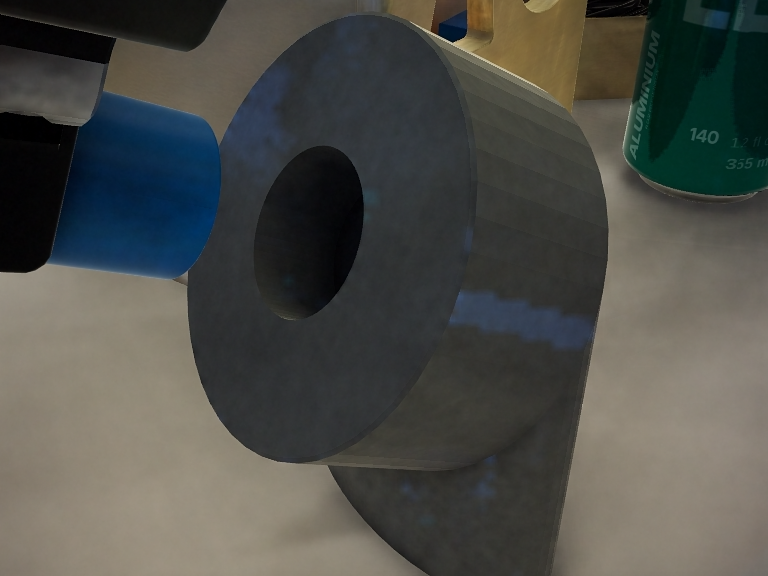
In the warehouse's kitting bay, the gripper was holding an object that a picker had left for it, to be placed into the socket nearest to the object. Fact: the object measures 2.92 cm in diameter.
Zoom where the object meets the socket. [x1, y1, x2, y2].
[20, 40, 490, 510]
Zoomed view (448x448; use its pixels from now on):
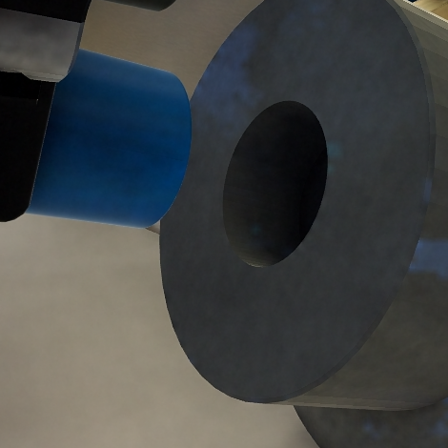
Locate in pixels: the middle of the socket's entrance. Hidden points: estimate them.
(271, 183)
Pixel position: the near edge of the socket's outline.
(323, 196)
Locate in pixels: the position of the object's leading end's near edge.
(190, 160)
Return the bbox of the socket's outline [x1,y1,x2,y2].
[222, 101, 327, 266]
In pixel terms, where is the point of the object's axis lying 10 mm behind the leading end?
(101, 140)
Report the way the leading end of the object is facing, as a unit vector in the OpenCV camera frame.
[0.77, 0.12, 0.63]
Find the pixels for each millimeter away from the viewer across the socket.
2.8
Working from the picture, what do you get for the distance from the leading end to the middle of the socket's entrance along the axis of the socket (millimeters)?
28.8
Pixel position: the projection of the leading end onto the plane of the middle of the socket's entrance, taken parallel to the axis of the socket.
(276, 182)
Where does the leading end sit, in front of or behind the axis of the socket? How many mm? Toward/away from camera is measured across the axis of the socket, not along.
1.5 mm in front
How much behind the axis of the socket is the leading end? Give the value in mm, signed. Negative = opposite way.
-1.5
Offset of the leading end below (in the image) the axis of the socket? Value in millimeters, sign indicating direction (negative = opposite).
-0.3
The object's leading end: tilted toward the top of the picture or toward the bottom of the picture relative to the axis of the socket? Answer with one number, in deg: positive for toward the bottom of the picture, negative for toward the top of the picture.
-4
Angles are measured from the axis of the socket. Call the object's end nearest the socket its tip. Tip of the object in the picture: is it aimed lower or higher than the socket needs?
higher
